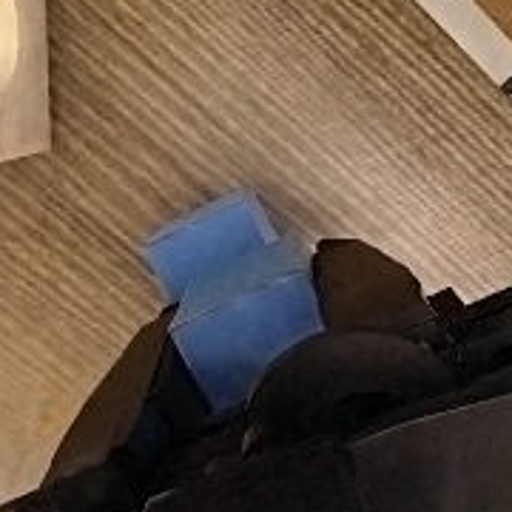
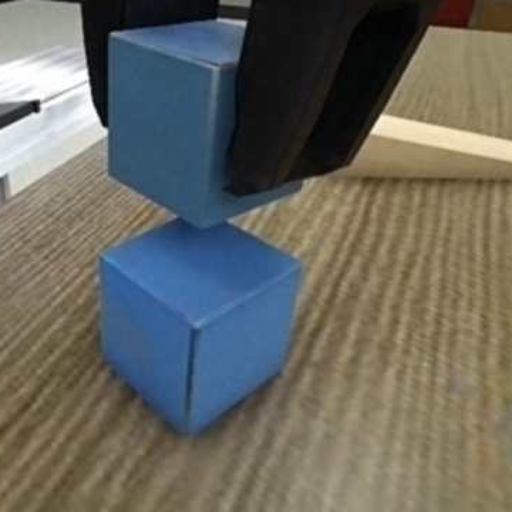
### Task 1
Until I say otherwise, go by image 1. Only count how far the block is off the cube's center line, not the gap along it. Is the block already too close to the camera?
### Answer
No

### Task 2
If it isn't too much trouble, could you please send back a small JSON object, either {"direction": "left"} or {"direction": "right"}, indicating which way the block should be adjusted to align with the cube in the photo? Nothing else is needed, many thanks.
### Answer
{"direction": "left"}

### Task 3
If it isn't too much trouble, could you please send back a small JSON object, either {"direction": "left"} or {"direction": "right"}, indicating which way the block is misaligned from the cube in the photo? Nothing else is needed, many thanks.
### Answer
{"direction": "right"}
